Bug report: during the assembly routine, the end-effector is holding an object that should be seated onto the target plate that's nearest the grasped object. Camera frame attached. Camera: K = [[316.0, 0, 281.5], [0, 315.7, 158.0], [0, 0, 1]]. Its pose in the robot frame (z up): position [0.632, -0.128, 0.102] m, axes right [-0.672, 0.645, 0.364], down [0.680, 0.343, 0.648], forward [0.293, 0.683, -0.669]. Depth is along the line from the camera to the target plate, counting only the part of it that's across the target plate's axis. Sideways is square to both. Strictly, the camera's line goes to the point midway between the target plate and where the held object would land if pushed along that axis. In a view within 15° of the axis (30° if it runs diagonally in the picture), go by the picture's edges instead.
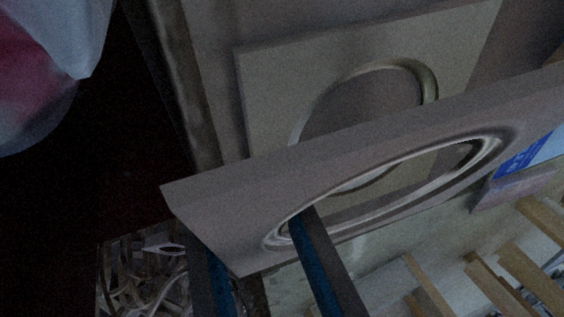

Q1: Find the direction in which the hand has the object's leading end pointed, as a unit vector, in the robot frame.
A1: [-0.23, -0.23, -0.94]
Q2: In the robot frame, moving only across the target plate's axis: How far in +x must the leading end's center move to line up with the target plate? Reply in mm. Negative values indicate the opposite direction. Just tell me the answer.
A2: -9.3
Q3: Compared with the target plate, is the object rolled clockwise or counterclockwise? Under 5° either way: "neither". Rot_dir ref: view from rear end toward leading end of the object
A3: neither
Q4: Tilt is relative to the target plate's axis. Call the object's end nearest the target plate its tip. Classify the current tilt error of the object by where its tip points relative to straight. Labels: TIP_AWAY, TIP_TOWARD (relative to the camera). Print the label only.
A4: TIP_TOWARD
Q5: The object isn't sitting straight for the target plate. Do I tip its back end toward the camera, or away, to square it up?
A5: Toward
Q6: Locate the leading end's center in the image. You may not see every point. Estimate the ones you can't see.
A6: [372, 193]
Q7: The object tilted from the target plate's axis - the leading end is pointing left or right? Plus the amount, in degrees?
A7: right, 11.5°
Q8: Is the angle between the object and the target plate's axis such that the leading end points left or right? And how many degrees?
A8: right, 11.5°
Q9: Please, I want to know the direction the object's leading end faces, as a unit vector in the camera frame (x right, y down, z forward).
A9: [-0.34, -0.85, 0.41]
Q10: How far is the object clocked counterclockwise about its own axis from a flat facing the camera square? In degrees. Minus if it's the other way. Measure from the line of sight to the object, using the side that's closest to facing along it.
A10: -22.7
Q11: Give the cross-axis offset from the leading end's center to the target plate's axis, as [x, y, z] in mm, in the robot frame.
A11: [-9.3, 30.2, 0.0]
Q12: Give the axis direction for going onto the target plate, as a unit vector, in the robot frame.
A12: [0.00, 0.00, -1.00]
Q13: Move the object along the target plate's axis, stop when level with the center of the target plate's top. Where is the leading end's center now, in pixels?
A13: [320, 127]
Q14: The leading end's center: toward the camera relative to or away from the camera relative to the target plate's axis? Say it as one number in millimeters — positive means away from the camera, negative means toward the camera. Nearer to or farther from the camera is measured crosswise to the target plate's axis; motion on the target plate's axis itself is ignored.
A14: -28.7
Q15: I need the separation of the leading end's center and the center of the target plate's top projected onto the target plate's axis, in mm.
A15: 44.7 mm
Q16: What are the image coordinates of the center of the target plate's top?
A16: [364, 138]
